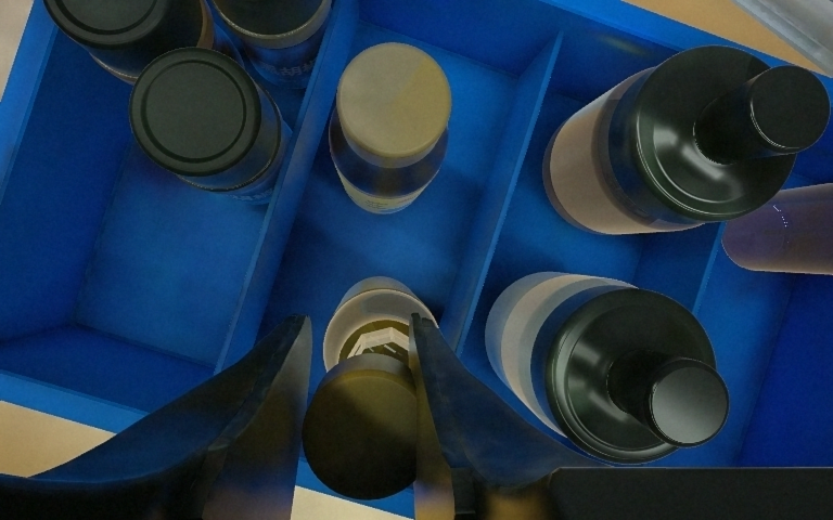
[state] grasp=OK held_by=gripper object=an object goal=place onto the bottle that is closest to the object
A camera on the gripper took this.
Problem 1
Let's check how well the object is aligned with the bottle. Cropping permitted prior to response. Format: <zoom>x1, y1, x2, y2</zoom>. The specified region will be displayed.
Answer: <zoom>270, 290, 490, 510</zoom>
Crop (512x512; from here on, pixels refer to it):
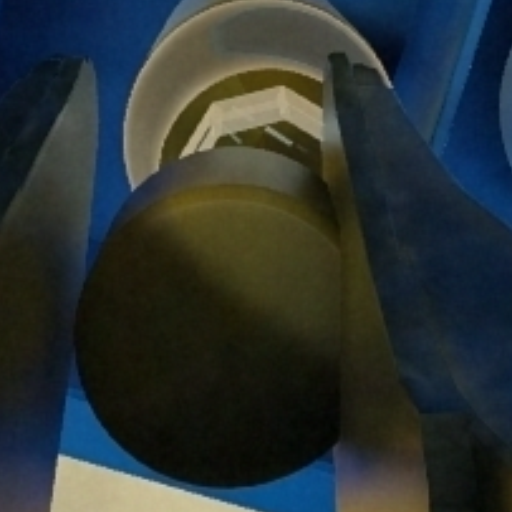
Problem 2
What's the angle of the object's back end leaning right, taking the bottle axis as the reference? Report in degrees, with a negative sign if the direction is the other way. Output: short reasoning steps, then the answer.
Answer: Leading end at (233, 279)
10 mm back along its center line: (231, 309)
If it were straight, that would be at (233, 308)
The difference has a component of 2.2 px left
At about 10.79 px/mm, that's 2.2 / 10.79 = 0.2 mm
Its back end leans asin(0.2 / 10) = 1° that way, so its leading end points right
Answer: -1
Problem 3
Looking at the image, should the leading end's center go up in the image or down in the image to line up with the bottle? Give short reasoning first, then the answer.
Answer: Leading end at (233, 279), bottle at (271, 207)
Gap along the axis ≈ 3.2 mm
Pushed straight on, it lands at (233, 271)
Its miss has a component of 63.3 px down in the image
Scale that way ≈ 9.72 px/mm
Offset = 63.3 / 9.72 = 6.5 mm
Answer: up
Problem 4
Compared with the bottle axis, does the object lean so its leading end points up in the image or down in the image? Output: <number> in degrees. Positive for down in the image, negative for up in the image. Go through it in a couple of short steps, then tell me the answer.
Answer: Leading end at (233, 279)
10 mm back along its center line: (231, 309)
If it were straight, that would be at (233, 308)
The difference has a component of 1.3 px down in the image
At about 10.7 px/mm, that's 1.3 / 10.7 = 0.1 mm
Its back end leans asin(0.1 / 10) = 1° that way, so its leading end points up in the image
Answer: -1
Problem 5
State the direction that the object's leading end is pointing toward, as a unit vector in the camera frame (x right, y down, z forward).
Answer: [-0.05, -0.03, 1.00]
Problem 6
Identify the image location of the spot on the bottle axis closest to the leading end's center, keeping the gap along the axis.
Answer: (272, 214)
